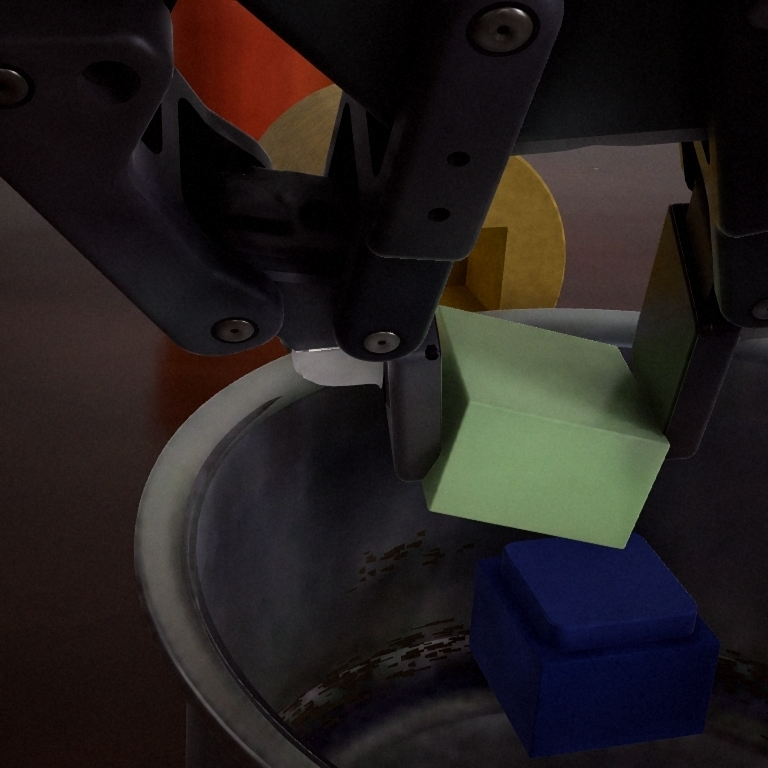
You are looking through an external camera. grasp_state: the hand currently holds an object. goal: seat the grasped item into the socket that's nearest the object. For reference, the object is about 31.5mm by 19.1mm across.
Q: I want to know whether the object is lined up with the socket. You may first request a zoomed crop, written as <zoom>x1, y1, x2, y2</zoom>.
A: <zoom>190, 170, 650, 630</zoom>
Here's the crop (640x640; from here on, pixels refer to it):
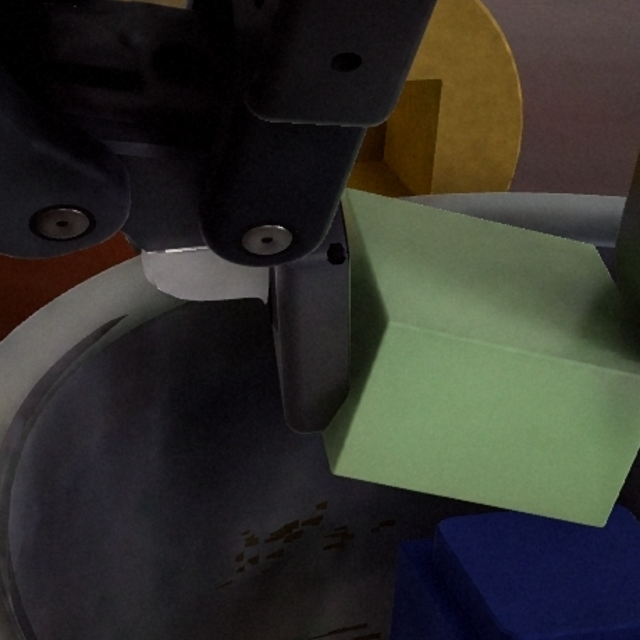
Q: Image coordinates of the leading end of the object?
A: (444, 285)
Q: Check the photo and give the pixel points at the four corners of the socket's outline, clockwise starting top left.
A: (215, 90), (442, 78), (428, 212), (207, 228)
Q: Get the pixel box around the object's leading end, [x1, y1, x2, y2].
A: [294, 185, 595, 379]
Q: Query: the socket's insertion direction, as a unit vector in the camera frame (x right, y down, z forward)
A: [-0.29, -0.44, 0.85]
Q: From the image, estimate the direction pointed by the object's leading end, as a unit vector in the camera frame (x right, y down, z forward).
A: [-0.11, -0.48, 0.87]
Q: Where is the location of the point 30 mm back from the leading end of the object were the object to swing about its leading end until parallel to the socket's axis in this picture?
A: (548, 410)
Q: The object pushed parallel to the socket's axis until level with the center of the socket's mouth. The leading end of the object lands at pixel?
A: (320, 136)
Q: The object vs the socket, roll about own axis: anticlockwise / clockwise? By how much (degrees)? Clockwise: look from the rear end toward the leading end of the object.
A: Clockwise, 13.1°
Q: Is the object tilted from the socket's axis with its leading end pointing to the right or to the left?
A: Right
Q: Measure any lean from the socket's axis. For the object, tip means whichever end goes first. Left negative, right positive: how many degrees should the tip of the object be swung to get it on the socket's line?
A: -10.9°
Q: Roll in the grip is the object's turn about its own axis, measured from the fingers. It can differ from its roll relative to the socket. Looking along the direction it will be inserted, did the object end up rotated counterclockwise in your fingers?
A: No
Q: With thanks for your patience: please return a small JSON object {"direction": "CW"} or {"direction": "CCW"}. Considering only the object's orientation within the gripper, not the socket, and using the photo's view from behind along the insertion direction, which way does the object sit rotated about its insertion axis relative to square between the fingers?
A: {"direction": "CW"}
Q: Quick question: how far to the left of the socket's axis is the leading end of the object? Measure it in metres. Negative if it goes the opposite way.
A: +0.0008
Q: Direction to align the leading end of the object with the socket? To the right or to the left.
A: Right
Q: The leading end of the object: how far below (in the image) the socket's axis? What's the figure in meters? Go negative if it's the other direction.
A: -0.0026
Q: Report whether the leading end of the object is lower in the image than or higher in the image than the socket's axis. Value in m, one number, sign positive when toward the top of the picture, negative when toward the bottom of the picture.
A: +0.0026
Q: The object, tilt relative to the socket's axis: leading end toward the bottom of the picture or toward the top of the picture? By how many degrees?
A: Up, 1.3°
